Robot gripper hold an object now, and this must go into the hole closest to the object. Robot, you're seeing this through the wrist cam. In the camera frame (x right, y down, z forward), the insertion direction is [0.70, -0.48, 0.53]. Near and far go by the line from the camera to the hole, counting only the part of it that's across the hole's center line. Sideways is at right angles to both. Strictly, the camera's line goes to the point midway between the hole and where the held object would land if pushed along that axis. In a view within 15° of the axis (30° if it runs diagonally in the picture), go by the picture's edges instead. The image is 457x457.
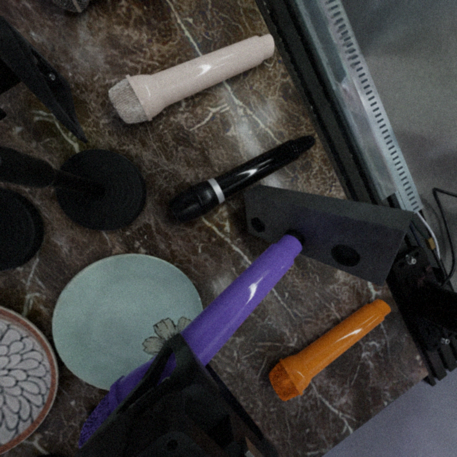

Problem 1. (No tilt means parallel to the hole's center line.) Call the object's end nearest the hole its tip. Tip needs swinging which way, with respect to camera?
Away from the camera.
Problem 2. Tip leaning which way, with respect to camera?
Toward the camera.
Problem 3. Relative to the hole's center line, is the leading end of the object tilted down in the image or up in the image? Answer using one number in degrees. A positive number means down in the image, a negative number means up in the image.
-1
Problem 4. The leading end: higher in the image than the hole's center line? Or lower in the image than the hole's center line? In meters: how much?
Lower, 0.0027 m
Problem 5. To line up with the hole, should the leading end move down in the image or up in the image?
Up
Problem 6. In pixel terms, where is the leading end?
(292, 242)
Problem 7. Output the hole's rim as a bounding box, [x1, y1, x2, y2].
[284, 228, 304, 247]
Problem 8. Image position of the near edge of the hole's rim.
(300, 231)
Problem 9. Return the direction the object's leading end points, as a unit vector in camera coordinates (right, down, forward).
[0.72, -0.59, 0.37]
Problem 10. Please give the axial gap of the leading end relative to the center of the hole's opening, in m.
0.0080 m
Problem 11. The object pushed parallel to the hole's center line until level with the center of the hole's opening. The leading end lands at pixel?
(296, 239)
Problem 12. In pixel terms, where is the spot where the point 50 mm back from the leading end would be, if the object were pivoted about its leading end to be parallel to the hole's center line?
(267, 268)
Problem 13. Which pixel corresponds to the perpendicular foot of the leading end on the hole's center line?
(290, 241)
